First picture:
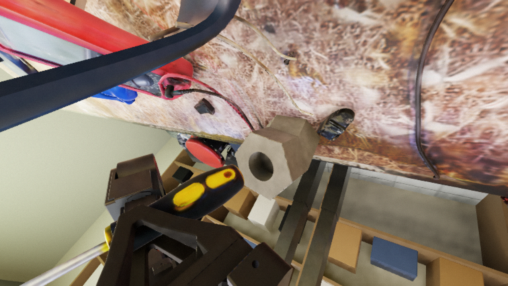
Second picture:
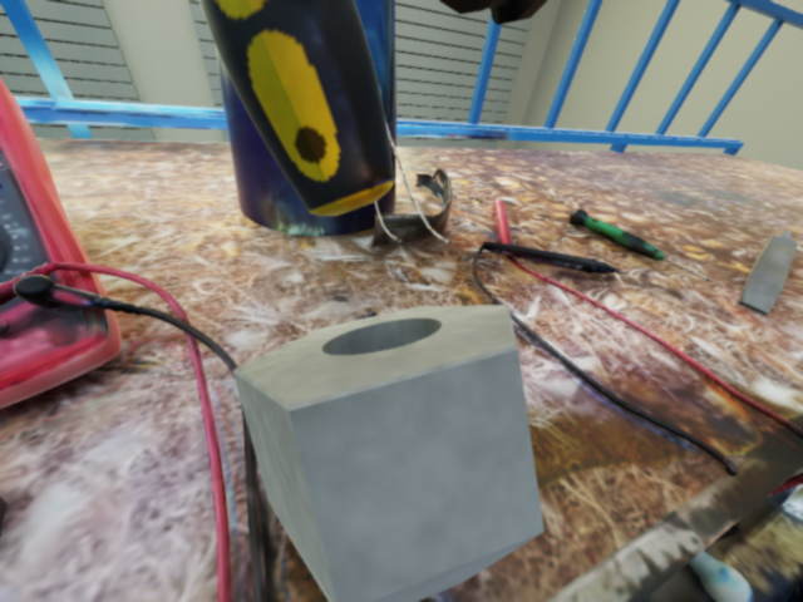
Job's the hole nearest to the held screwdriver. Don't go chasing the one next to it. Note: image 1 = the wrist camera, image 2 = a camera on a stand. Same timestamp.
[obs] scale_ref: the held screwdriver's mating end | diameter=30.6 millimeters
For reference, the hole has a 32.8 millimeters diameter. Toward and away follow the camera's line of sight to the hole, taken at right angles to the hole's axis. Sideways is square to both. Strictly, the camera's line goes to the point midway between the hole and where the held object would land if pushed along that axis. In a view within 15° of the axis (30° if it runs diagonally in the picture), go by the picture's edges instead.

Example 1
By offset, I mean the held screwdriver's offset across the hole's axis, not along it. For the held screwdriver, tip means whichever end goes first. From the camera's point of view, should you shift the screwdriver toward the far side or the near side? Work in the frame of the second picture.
The near side

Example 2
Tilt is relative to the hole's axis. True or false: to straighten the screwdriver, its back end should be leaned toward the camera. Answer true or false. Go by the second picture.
false

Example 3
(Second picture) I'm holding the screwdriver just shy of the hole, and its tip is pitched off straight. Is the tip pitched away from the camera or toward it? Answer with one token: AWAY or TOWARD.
AWAY

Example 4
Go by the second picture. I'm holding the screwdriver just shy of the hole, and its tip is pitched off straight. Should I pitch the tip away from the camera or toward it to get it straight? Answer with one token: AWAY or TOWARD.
TOWARD

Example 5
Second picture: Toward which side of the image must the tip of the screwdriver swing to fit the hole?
Left
